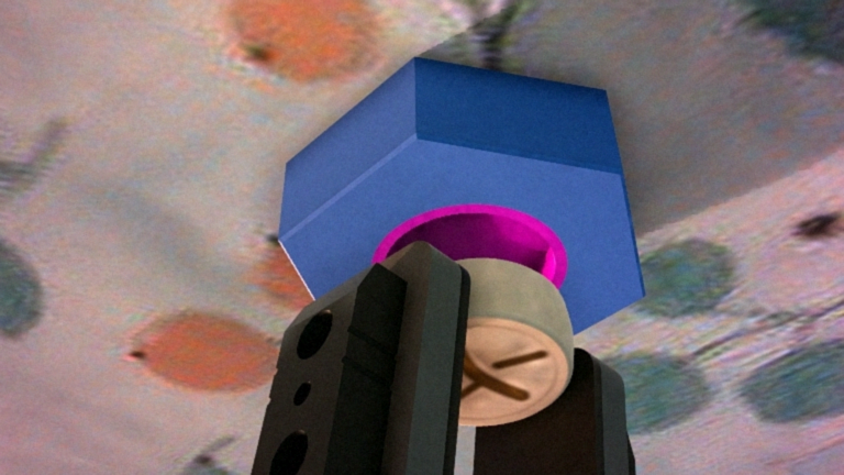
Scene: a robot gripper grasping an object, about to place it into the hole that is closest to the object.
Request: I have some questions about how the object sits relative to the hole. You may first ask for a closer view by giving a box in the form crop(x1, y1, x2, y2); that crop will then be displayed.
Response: crop(290, 60, 700, 470)
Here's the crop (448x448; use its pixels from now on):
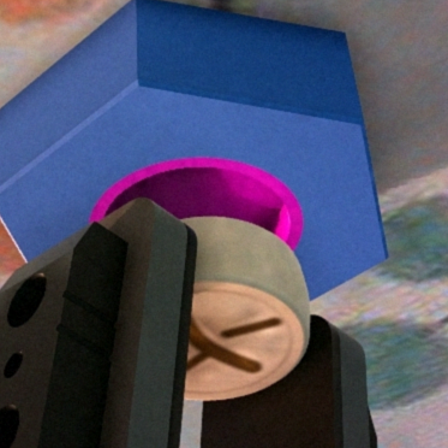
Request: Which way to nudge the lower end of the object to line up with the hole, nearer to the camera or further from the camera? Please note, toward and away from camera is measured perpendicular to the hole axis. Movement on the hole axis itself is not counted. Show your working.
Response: Leading end at (205, 280), hole at (195, 231)
Gap along the axis ≈ 13.2 mm
Pushed straight in, it lands at (200, 201)
Its miss has a component of 28.9 px nearer to the camera
Scale that way ≈ 4.7 px/mm
Offset = 28.9 / 4.7 = 6.1 mm
Answer: further
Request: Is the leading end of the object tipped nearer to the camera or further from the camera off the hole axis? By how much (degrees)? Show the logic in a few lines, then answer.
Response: If it were straight, the object would be seen about 53° from end-on
It's seen about 49° from end-on
Its back end leans 53 - 49 = 4° nearer to the camera, so its leading end points further from the camera
Answer: further, 4°
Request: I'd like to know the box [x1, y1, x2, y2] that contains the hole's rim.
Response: [101, 167, 289, 287]
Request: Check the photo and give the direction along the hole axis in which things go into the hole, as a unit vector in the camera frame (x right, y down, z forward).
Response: [-0.02, -0.75, 0.66]
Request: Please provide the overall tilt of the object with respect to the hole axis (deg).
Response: 4°
